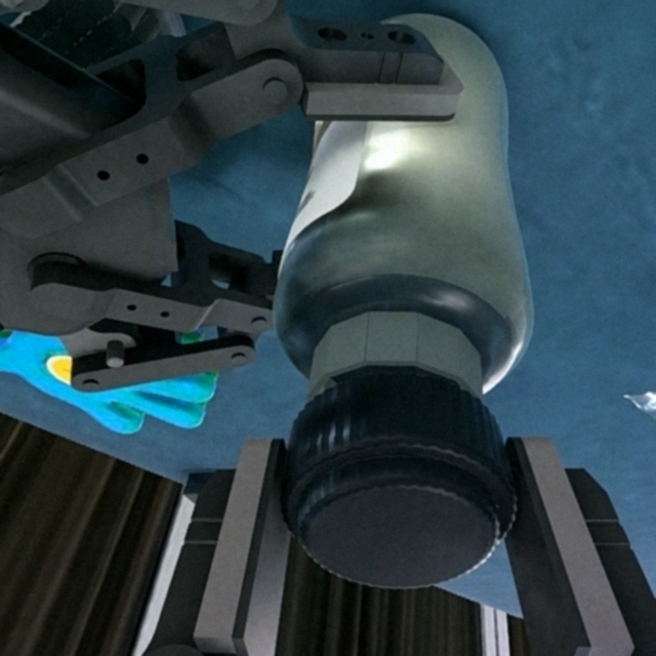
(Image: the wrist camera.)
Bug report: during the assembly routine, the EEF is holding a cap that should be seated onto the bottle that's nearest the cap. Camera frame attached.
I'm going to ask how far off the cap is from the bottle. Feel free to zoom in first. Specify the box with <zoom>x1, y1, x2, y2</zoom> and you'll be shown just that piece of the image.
<zoom>230, 290, 590, 650</zoom>
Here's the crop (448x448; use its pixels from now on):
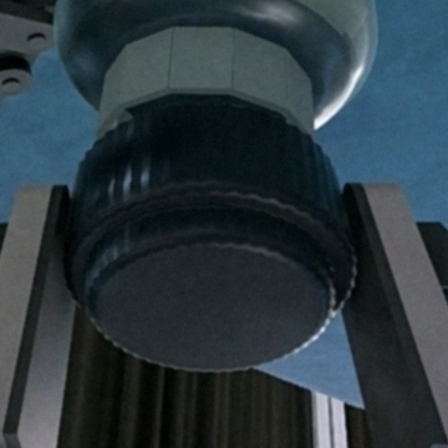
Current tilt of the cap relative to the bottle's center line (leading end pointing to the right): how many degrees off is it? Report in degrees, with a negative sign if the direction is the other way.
-5
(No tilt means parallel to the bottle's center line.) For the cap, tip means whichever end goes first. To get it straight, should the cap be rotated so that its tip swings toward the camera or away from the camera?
Toward the camera
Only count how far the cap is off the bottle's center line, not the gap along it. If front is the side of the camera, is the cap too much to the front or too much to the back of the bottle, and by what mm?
Too much to the back, 1.6 mm.
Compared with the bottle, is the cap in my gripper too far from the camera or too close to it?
It's too far from the camera.
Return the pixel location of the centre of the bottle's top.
x=204, y=152
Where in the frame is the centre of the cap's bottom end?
x=202, y=196
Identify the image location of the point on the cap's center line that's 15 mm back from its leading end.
x=208, y=280
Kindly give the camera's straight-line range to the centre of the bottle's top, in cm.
11.3 cm
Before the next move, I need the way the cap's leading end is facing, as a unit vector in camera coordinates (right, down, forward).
[0.05, -0.61, 0.79]
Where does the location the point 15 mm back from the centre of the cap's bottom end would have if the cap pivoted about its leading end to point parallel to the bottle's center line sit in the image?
x=198, y=290
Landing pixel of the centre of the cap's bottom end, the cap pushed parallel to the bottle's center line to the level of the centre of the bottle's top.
x=204, y=157
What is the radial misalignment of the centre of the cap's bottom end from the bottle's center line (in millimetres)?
1.6
